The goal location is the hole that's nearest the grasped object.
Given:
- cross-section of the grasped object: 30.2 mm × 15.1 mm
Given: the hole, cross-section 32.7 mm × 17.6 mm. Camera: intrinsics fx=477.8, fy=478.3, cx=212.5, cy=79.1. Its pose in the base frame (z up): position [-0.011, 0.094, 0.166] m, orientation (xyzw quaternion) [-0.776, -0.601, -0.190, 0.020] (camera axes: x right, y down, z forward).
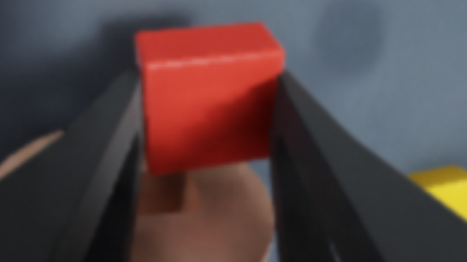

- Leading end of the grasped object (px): [205, 148]
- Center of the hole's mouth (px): [134, 192]
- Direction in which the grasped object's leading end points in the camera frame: [-0.03, 0.85, 0.53]
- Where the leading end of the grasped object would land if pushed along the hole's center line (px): [198, 194]
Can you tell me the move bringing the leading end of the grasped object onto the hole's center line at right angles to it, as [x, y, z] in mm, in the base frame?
[-5.2, -15.5, -2.7]
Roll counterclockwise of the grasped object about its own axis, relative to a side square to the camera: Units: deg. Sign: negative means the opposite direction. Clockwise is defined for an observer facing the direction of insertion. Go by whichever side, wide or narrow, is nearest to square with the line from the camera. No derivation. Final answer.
15
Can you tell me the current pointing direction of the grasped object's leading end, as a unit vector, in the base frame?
[0.94, -0.13, -0.33]
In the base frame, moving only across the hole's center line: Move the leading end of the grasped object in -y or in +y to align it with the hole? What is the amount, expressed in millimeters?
15 mm -y
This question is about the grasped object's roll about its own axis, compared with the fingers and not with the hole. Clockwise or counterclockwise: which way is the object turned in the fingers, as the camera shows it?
counterclockwise
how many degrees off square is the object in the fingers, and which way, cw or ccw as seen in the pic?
14° ccw
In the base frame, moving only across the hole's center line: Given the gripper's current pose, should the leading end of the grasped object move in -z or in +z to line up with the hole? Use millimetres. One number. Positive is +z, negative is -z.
-3
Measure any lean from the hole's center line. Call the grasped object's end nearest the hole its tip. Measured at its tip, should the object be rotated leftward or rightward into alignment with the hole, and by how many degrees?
Leftward, 6°
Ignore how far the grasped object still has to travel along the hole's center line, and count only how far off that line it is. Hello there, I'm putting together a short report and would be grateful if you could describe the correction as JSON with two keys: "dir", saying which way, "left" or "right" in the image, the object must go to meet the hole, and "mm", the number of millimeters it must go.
{"dir": "left", "mm": 16}
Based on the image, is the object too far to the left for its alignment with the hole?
No
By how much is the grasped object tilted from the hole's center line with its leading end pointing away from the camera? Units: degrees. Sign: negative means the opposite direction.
7
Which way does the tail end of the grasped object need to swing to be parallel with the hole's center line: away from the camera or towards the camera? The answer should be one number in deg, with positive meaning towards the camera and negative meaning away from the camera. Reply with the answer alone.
-7
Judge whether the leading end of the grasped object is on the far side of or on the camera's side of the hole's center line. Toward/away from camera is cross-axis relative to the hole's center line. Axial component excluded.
Far side
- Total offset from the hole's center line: 17 mm
